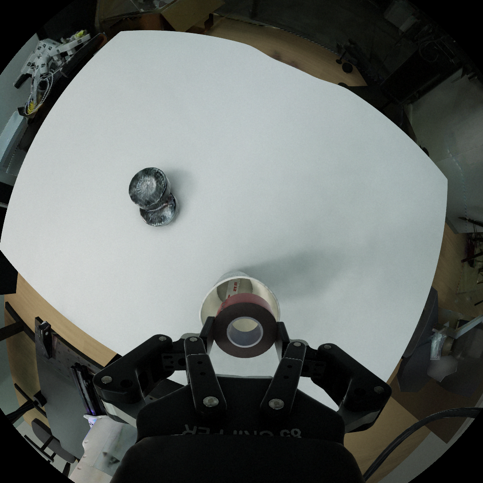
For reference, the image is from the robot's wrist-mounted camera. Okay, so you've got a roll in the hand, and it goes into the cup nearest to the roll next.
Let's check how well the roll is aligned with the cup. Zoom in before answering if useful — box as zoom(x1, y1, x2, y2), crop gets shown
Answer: zoom(180, 230, 320, 370)
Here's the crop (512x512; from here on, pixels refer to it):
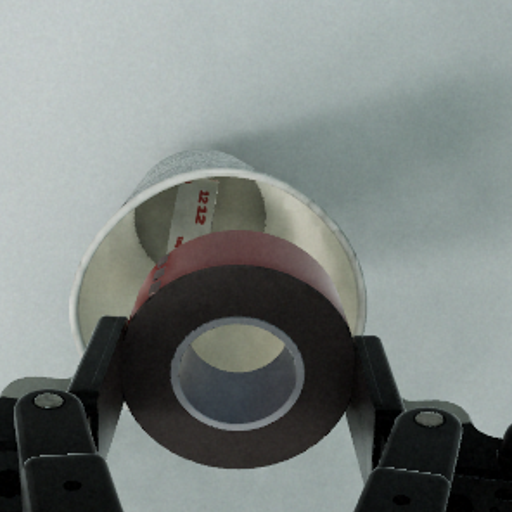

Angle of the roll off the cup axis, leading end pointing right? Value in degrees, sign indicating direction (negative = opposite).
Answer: 6.5

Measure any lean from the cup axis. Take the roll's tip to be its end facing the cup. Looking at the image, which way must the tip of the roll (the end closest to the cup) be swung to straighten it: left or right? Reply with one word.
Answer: left

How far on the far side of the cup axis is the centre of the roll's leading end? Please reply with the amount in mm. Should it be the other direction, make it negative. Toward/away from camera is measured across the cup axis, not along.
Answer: -7.8

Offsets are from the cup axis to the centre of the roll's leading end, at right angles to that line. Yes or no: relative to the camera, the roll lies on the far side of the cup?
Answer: No

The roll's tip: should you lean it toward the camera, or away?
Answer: away

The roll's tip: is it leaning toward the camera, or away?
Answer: toward

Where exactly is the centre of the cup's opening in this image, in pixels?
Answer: (220, 314)

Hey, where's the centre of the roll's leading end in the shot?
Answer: (237, 327)

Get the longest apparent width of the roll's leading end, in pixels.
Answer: 210 px

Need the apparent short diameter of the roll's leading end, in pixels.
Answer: 185 px

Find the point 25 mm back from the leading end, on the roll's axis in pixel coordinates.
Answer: (236, 374)

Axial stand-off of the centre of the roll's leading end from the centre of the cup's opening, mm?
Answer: 31.9 mm

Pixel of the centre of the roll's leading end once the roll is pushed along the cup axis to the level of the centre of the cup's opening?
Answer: (226, 287)

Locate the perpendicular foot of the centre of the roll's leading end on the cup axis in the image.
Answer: (230, 357)
